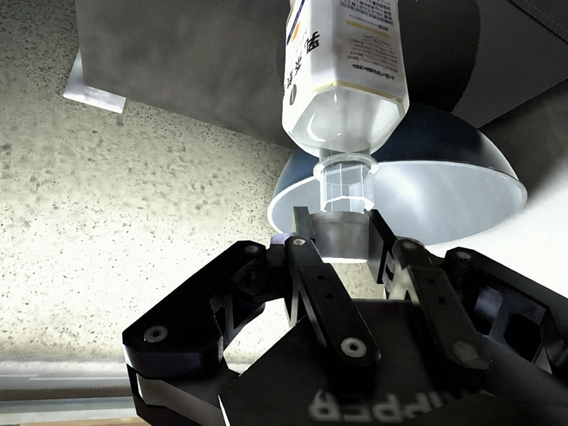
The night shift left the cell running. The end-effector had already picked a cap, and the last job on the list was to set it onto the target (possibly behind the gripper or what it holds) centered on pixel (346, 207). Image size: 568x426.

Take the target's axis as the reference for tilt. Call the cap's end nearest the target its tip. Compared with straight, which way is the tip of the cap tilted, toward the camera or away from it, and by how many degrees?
Toward the camera, 10°

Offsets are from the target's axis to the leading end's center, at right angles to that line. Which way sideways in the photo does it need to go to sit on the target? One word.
right

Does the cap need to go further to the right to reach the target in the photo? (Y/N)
Y

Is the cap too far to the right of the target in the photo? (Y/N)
N

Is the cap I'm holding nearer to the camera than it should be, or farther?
It's farther than it should be.

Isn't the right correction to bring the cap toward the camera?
Yes

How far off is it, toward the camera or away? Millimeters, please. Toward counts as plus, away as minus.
-3 mm

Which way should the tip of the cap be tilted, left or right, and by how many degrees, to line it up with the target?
Left, 2 degrees

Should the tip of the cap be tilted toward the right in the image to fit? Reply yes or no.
no

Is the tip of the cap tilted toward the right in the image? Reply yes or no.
yes
